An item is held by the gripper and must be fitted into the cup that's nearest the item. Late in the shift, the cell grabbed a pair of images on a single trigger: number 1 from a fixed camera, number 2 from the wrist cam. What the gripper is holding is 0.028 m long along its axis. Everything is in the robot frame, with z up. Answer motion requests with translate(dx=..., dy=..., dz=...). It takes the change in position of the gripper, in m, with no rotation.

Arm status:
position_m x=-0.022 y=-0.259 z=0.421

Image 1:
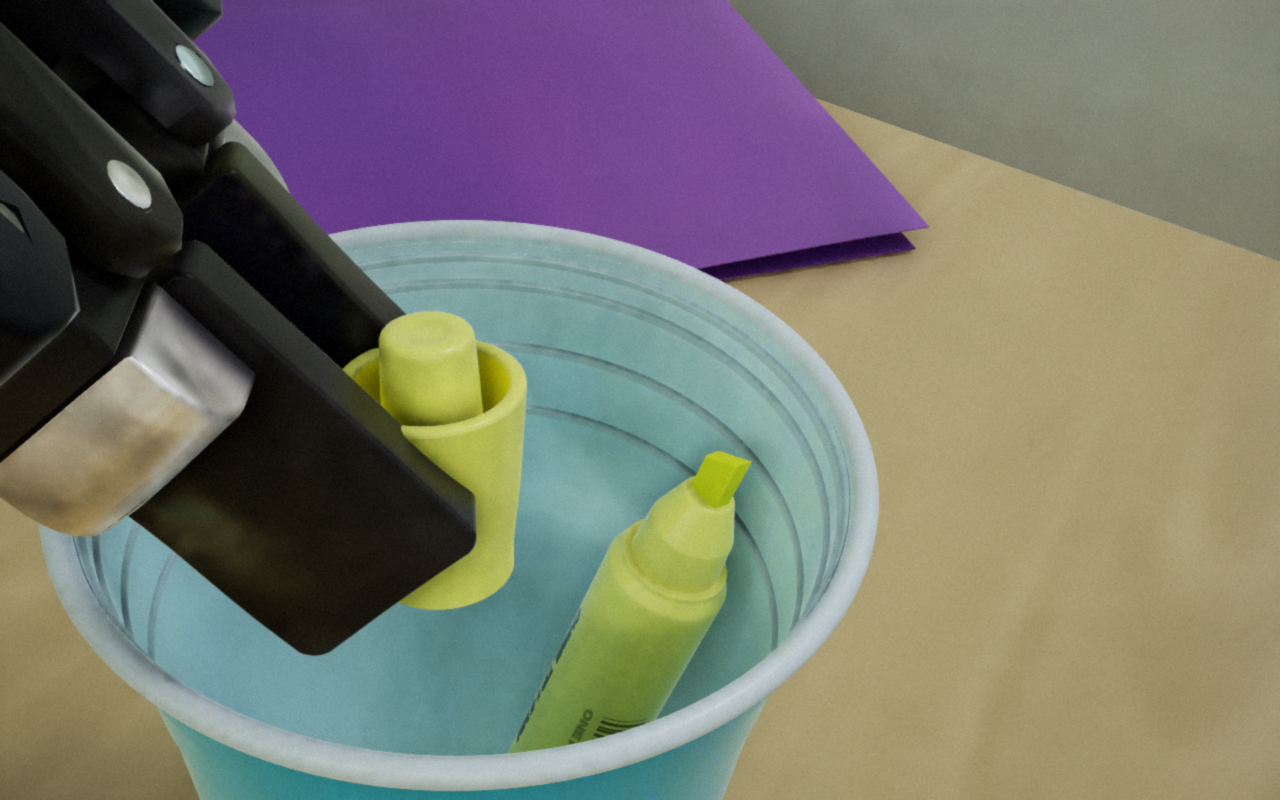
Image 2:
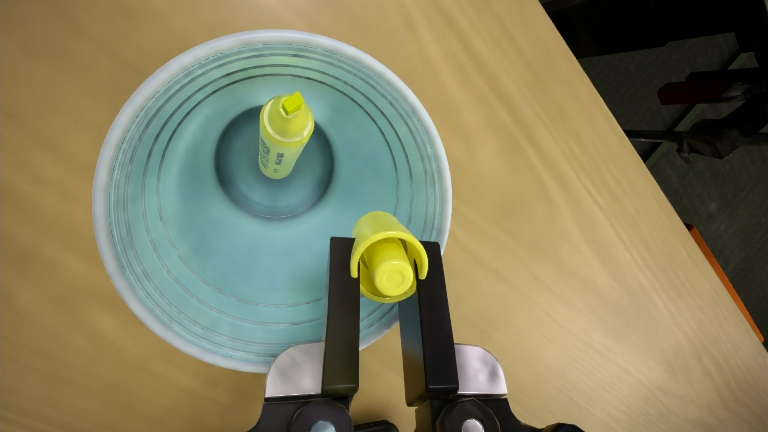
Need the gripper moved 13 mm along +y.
translate(dx=0.000, dy=0.013, dz=0.000)
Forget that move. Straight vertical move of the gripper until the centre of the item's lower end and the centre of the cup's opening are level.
translate(dx=0.000, dy=0.000, dz=-0.002)
